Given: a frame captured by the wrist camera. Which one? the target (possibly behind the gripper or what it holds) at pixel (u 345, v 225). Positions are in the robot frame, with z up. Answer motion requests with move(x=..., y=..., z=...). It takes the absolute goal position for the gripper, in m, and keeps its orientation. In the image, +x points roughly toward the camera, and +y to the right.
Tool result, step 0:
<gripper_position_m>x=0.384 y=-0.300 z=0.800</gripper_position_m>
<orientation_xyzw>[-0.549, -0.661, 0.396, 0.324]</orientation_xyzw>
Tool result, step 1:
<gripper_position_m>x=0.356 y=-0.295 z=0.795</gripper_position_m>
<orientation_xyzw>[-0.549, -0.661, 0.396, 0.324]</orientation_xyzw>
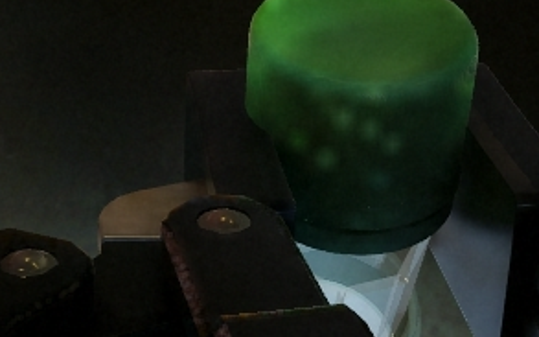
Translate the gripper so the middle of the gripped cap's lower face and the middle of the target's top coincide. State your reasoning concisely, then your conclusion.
Now at x=0.356 y=-0.295 z=0.795
Move by x=0.002 y=0.001 z=-0.006
x: 0.356 + 0.002 = 0.358
y: -0.295 + 0.001 = -0.294
z: 0.795 - 0.006 = 0.789
=> move(x=0.358, y=-0.294, z=0.789)

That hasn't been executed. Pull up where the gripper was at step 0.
x=0.384 y=-0.300 z=0.800
